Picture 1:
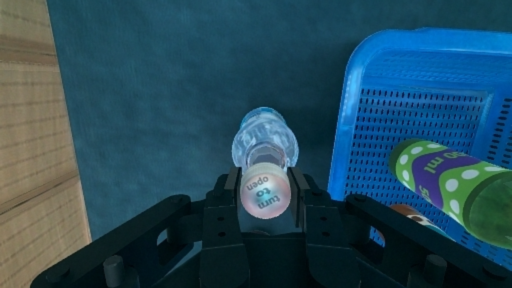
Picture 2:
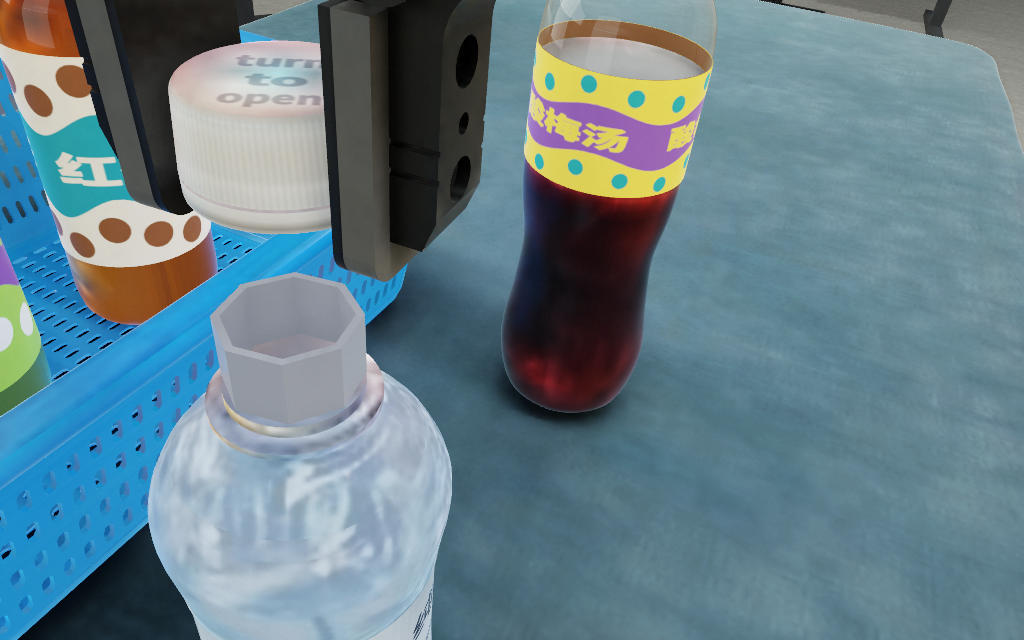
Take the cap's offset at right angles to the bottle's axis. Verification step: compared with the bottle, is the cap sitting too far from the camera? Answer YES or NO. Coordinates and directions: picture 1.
YES

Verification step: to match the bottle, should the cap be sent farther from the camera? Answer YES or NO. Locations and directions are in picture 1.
NO

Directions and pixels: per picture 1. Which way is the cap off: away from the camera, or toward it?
away

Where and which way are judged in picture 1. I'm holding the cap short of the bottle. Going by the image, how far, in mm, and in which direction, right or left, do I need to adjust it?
1.8 mm, right
